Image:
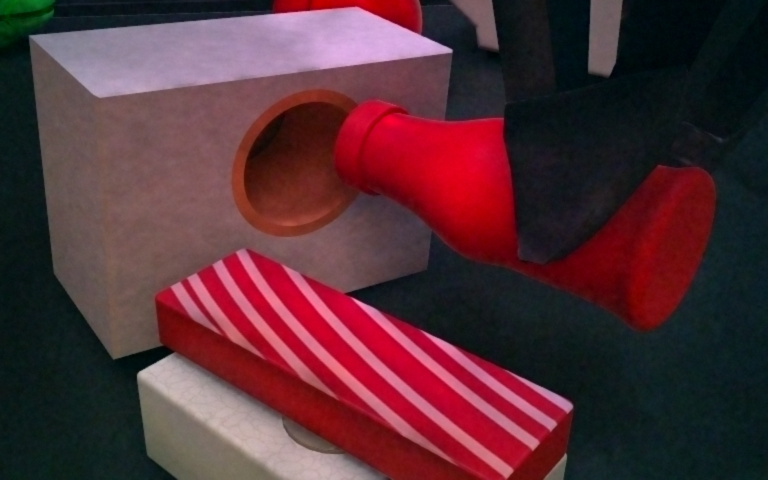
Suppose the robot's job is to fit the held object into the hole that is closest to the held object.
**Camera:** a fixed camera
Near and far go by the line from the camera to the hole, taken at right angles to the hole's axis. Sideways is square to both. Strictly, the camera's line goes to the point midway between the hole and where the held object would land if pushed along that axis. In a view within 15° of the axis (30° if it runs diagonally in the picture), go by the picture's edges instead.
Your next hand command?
Swing the held object's tail end 11.0° toward the bottom of the picture and 11.9° to the near side, pivoting on its leading end. Move the held object 11.1 mm toward the bottom of the picture and 4.4 mm to the near side. Then guide it straight in.

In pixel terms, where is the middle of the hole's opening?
(305, 165)

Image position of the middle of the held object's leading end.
(362, 143)

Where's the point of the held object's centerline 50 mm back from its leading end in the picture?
(562, 213)

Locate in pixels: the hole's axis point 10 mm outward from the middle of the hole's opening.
(329, 182)

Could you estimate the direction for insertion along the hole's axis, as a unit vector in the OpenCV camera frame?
[-0.57, -0.43, 0.70]

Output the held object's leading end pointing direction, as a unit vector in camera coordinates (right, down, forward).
[-0.77, -0.33, 0.54]

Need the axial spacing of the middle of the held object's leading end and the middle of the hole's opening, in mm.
6.8 mm

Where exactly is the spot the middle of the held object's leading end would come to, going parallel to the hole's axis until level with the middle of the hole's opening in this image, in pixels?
(346, 132)

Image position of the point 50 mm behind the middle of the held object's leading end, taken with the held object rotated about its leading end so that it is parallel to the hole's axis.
(514, 239)

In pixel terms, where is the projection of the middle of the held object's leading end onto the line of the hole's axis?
(321, 176)
